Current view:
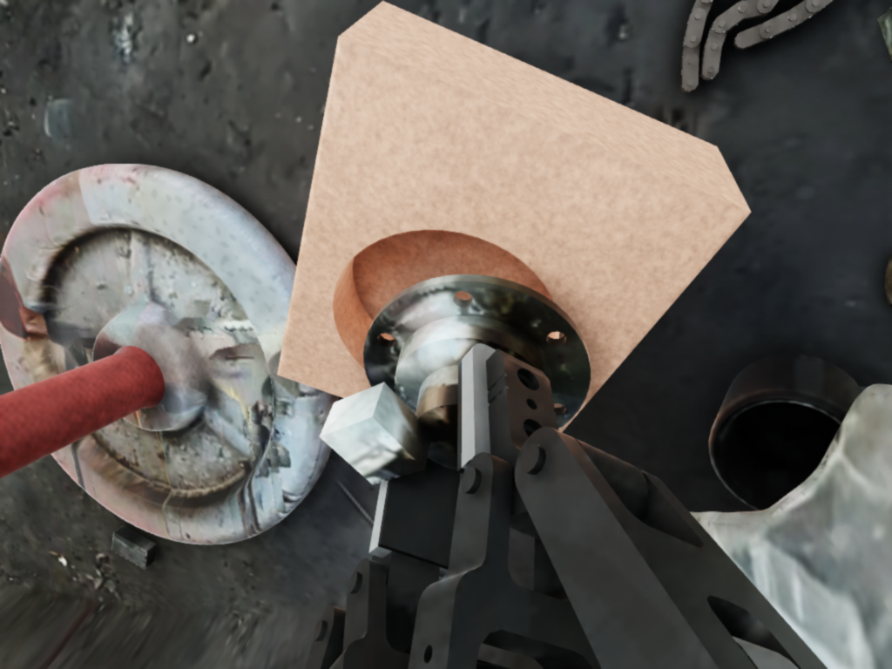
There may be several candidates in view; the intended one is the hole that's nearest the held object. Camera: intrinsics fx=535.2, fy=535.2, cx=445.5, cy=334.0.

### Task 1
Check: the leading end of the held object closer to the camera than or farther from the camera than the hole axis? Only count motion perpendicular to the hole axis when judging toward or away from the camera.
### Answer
farther

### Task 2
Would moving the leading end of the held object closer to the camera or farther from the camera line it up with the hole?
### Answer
closer

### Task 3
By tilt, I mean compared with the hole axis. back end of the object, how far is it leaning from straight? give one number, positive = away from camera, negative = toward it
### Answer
-2°

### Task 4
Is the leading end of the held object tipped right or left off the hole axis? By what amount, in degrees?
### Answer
0 degrees

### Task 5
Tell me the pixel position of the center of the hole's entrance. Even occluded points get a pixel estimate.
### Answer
(443, 329)

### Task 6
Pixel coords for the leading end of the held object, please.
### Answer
(475, 366)

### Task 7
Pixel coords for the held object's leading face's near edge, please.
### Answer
(497, 275)

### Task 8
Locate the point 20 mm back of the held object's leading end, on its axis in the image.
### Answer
(467, 413)

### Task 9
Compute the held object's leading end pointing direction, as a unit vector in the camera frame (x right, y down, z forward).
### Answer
[0.15, -0.63, 0.76]

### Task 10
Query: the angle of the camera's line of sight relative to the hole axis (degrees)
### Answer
42

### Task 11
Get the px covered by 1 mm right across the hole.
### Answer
3.1

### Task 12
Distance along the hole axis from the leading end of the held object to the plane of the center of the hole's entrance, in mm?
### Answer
10 mm

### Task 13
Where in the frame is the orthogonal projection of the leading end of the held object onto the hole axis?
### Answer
(437, 351)

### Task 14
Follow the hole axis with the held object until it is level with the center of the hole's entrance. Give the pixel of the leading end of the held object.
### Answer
(479, 344)
